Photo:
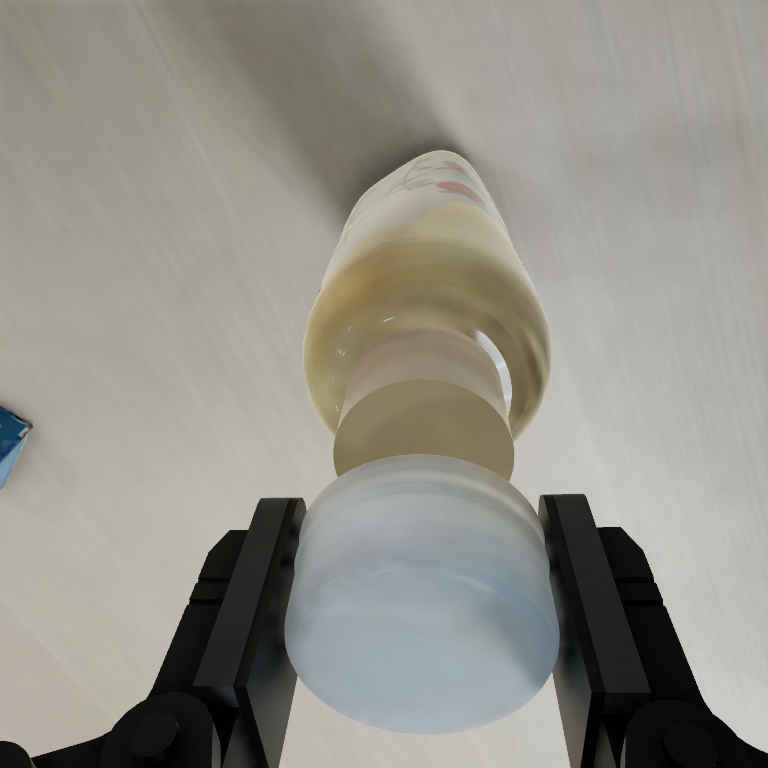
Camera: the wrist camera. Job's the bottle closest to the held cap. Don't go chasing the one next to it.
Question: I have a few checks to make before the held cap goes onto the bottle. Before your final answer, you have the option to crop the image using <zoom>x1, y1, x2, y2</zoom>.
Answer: <zoom>160, 298, 630, 768</zoom>
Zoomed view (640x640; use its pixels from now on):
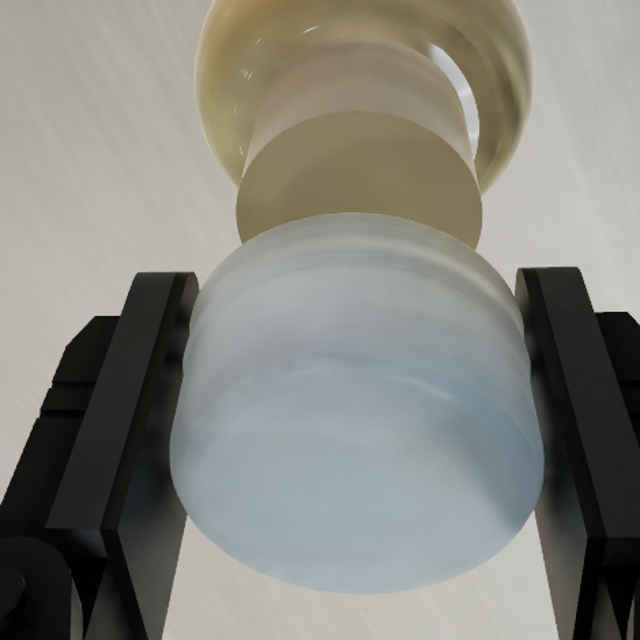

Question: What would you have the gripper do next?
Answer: Tilt the held cap's tail end 3 degrees toward the viewer, pivoting on its leading end. Shift the held cap 4.2 mm toward the viewer. Then push it straight on.

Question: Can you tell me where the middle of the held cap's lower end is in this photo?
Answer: (355, 345)

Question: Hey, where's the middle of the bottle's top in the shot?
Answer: (357, 220)

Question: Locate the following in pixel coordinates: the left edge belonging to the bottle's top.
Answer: (234, 215)

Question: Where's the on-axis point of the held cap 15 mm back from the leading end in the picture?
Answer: (354, 445)

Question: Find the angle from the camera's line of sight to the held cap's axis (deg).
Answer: 45

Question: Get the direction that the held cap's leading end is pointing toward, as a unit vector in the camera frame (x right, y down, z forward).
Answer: [0.06, -0.51, 0.86]

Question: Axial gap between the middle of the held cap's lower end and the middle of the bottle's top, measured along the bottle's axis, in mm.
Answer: 21.2 mm

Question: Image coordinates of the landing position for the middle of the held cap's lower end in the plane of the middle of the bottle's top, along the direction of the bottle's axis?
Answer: (358, 244)

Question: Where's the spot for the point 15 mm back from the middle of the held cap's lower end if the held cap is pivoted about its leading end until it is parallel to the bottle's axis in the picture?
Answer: (352, 440)

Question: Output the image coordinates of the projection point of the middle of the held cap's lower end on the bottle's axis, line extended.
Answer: (354, 318)
